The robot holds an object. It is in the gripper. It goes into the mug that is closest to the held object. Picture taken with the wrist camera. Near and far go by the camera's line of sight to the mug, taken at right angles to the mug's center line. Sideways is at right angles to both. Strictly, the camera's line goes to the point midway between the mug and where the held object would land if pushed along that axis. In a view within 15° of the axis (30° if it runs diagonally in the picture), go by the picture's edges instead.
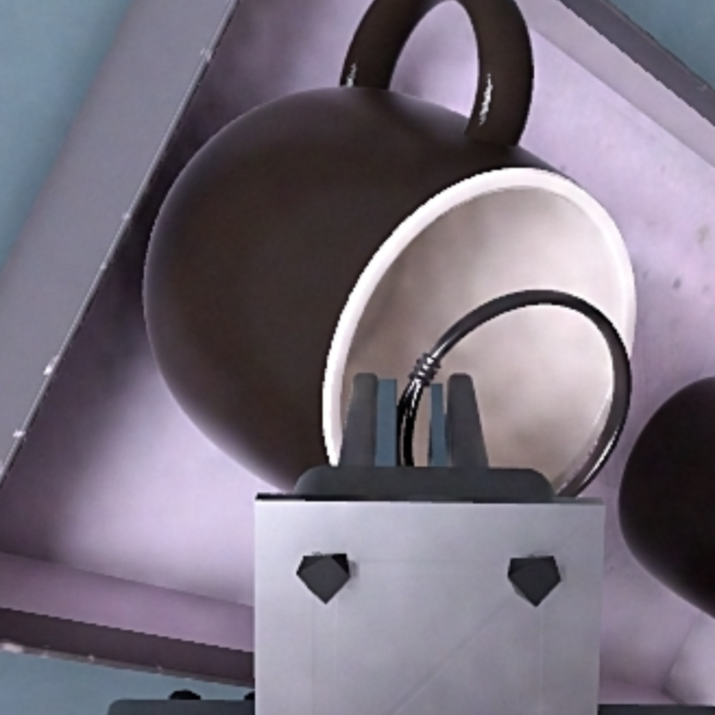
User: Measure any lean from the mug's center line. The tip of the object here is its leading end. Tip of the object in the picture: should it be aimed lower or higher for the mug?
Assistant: lower
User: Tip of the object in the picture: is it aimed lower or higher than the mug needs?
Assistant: higher
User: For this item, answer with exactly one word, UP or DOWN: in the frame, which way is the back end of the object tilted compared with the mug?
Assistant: DOWN
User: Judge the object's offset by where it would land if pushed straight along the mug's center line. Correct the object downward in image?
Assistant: No
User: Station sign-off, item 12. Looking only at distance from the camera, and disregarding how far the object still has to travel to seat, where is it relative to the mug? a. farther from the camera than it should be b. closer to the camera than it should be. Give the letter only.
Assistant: b
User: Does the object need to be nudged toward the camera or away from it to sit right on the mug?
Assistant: Away from it
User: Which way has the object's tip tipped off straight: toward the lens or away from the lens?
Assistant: Away from the lens, by 6°.
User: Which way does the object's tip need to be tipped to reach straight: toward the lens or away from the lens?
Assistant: Toward the lens, by 6°.
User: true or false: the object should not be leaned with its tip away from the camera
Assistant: true
